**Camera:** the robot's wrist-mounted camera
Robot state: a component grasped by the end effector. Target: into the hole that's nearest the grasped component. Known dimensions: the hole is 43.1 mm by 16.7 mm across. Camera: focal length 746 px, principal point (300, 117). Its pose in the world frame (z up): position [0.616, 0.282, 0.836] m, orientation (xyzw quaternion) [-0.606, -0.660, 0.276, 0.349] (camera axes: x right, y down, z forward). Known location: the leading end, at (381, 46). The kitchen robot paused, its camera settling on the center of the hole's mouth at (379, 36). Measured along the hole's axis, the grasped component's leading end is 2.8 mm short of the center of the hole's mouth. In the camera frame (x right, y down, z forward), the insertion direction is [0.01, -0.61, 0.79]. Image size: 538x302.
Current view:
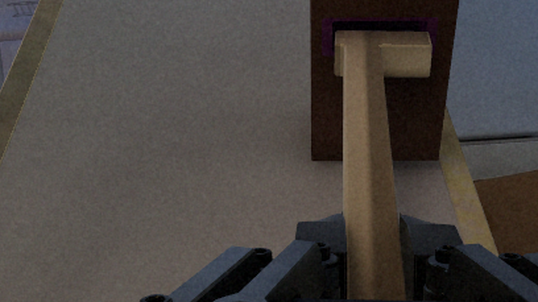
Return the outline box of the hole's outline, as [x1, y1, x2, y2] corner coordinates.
[331, 20, 427, 52]
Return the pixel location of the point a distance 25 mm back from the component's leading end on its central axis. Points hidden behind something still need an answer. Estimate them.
(383, 70)
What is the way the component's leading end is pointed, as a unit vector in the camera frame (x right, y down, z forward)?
[0.05, -0.51, 0.86]
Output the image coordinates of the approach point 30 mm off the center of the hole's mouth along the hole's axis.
(384, 73)
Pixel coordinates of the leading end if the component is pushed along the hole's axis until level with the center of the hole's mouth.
(380, 42)
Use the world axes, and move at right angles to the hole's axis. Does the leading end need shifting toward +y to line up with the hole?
no
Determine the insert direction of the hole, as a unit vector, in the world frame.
[-1.00, -0.02, 0.00]
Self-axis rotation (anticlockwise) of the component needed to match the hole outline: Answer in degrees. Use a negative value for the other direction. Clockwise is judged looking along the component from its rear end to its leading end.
0
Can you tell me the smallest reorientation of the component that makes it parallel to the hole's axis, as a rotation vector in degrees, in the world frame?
[0, 7, 3]
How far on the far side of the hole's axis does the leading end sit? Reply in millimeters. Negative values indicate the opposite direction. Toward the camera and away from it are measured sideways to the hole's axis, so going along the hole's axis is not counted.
3.4
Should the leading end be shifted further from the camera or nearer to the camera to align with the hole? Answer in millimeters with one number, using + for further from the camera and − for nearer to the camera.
-3.4
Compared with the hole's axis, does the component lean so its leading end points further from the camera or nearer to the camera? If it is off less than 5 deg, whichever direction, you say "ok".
further
